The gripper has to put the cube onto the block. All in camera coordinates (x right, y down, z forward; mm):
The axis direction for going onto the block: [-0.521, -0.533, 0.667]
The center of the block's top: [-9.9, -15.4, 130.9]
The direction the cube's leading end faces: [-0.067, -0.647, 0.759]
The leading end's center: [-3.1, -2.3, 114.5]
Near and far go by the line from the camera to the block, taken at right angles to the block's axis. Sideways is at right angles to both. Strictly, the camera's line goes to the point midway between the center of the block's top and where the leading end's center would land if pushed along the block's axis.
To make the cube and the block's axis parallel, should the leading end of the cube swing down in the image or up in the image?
down
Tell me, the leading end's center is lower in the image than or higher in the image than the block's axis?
lower
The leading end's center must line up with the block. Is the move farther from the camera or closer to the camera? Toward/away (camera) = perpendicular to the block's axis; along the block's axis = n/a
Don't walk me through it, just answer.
farther
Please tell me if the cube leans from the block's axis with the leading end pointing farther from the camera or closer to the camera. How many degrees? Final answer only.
15° farther
